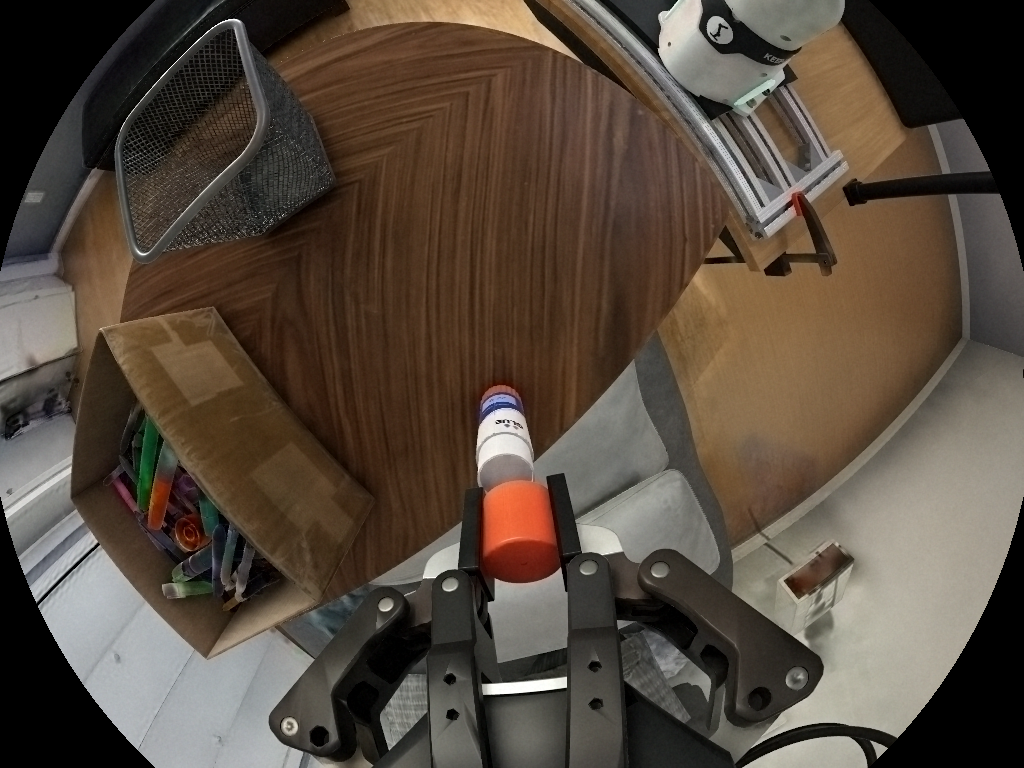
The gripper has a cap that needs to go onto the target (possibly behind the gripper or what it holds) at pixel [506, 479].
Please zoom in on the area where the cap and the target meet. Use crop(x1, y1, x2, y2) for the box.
crop(430, 410, 600, 580)
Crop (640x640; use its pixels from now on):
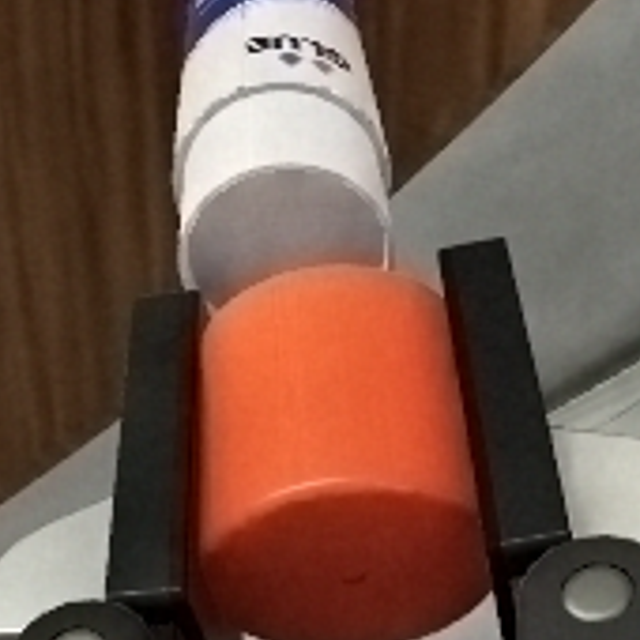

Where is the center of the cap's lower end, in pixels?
[333, 362]

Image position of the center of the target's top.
[287, 260]

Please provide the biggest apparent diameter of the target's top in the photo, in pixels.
218

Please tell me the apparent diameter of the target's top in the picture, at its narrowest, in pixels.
185

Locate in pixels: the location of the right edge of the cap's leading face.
[469, 349]

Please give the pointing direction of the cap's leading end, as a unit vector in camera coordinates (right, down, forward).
[-0.05, -0.46, 0.89]

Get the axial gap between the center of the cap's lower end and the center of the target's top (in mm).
14.6

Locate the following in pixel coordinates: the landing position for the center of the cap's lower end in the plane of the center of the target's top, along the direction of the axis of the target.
[325, 287]

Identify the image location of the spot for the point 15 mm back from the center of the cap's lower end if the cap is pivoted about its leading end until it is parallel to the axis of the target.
[344, 455]

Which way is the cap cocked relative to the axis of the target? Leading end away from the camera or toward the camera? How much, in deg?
13° toward

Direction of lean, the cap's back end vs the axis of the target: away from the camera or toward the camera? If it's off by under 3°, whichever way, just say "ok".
Away

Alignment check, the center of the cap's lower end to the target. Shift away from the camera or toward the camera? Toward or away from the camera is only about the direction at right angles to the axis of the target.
Toward

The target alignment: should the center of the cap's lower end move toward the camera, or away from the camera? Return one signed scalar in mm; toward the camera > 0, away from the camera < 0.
+3.7
